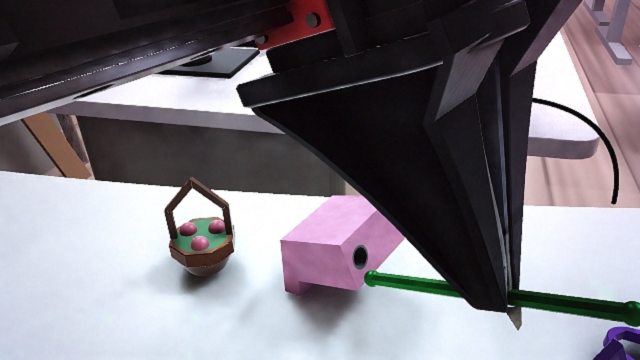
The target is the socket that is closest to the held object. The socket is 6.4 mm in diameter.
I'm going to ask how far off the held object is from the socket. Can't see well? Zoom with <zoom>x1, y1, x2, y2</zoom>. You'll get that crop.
<zoom>330, 200, 470, 340</zoom>
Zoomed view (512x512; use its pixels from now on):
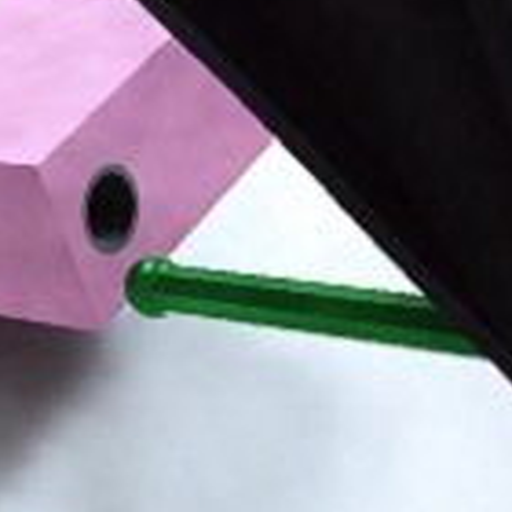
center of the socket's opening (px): [111, 209]
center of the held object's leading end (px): [131, 284]
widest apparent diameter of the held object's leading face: 56 px
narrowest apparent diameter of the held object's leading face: 36 px
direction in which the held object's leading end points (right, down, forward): [-0.70, 0.03, 0.72]
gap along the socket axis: 3.6 mm
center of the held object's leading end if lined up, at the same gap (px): [143, 212]
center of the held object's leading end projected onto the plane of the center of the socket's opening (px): [99, 279]
